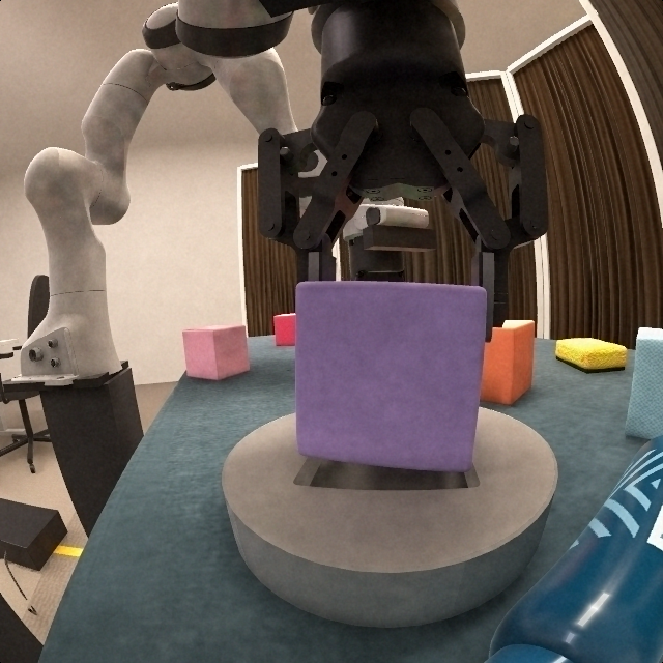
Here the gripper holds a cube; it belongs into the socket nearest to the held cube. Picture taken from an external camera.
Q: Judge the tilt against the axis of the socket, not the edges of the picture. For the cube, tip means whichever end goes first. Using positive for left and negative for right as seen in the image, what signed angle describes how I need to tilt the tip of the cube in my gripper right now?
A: -4°
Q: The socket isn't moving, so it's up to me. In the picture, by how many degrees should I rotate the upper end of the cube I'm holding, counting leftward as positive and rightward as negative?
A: 4°
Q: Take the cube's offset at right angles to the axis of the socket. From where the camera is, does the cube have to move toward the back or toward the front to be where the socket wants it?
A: front
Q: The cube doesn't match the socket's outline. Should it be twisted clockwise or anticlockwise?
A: anticlockwise
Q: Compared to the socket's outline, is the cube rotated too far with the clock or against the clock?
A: with
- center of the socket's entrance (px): (390, 447)
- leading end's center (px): (391, 433)
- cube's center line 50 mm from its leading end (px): (396, 330)
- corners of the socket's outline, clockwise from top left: (330, 418), (455, 417), (482, 487), (290, 484)
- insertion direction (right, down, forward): [0.06, 0.99, 0.10]
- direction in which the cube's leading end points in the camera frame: [-0.01, 0.99, 0.10]
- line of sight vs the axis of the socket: 63°
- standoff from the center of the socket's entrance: 4 mm
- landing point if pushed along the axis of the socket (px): (391, 440)
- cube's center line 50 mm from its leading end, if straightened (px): (389, 330)
